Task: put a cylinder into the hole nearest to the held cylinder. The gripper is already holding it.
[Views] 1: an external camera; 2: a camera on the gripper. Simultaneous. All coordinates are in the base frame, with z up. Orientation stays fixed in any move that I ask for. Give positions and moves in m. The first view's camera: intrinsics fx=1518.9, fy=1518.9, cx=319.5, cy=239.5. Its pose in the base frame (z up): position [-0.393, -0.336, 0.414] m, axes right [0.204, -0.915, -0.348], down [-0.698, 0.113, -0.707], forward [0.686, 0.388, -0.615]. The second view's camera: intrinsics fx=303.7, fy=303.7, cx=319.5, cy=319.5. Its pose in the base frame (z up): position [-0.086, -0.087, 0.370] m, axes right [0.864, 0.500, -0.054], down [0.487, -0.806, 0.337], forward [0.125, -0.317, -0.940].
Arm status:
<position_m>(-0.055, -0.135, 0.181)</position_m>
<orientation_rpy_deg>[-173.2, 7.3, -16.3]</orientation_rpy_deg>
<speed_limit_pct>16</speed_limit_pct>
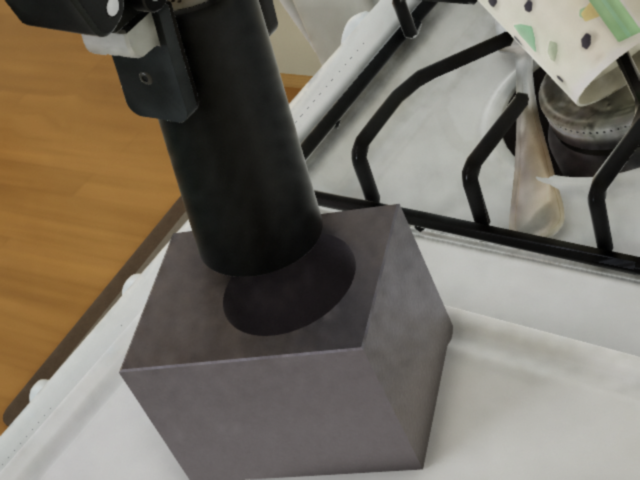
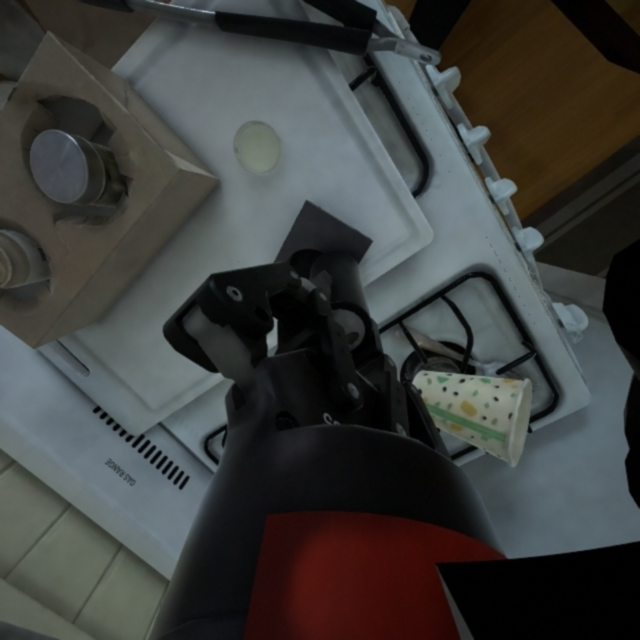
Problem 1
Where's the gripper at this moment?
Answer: (-0.055, -0.135, 0.181)
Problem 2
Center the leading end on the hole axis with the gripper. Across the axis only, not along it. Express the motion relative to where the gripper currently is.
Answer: (-0.018, -0.013, 0.000)
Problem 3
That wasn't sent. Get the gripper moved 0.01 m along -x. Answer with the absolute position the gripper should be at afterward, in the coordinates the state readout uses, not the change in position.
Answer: (-0.065, -0.135, 0.181)
